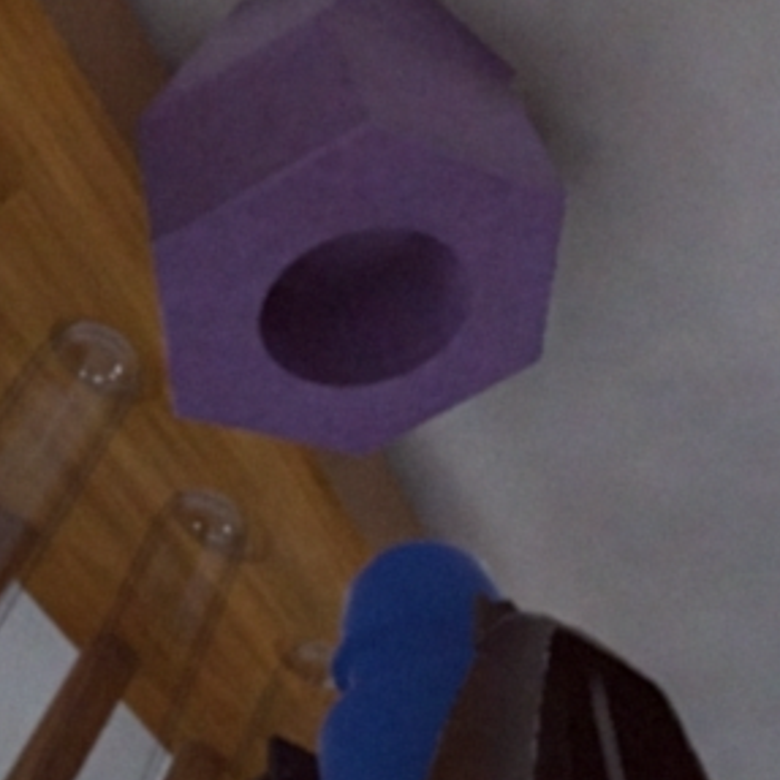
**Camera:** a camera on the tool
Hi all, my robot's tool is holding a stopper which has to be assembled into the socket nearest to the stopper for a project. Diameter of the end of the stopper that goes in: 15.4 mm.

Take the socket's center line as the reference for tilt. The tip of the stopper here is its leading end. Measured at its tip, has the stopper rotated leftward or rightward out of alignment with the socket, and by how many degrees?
Rightward, 5°

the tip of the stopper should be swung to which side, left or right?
left

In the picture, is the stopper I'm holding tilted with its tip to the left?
No

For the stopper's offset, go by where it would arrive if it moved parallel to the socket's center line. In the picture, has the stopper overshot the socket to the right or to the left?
It has overshot to the left.

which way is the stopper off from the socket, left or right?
left

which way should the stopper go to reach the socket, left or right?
right
